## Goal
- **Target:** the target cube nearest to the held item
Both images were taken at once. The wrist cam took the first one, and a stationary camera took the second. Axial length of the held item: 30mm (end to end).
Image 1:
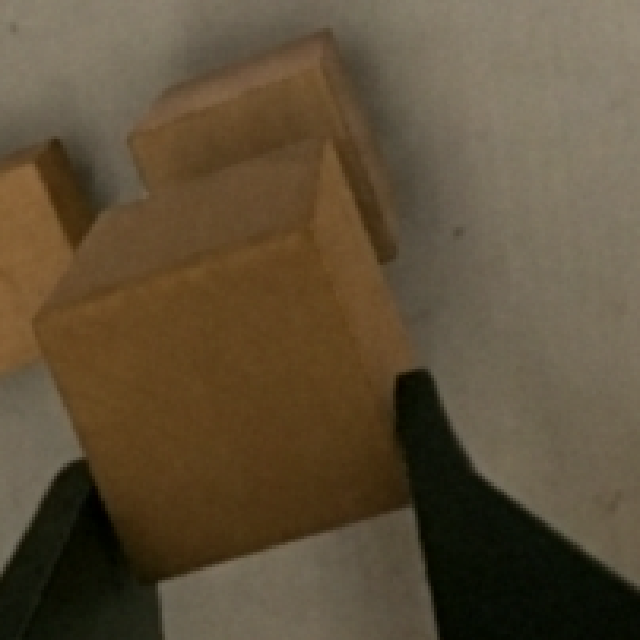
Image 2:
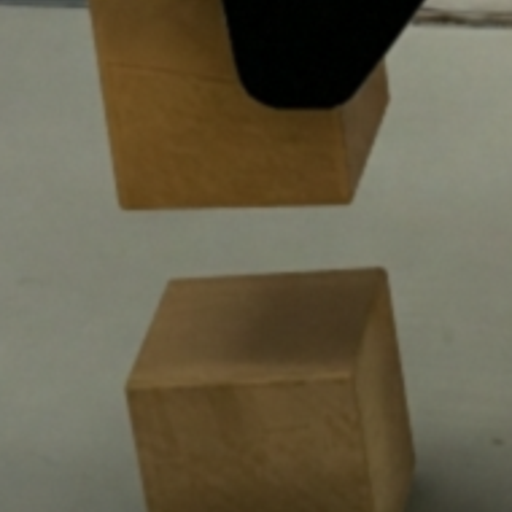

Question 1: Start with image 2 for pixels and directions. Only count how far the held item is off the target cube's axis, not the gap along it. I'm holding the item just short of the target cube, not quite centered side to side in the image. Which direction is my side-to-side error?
Rightward.
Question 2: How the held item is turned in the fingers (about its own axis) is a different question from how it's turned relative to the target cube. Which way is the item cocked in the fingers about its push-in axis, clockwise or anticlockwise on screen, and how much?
anticlockwise, 3°
